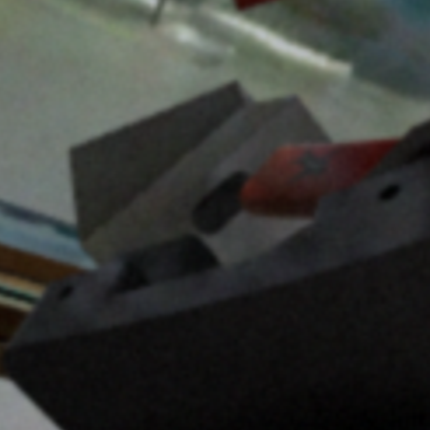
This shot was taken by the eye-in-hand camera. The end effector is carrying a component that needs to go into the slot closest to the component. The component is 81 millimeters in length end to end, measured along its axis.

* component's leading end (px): (266, 181)
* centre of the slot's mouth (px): (224, 203)
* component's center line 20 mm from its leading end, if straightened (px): (300, 181)
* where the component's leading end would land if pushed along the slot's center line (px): (224, 179)
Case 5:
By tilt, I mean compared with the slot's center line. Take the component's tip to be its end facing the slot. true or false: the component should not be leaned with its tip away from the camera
false
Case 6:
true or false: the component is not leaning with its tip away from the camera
true
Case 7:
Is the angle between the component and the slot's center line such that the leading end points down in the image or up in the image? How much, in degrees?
2 deg down
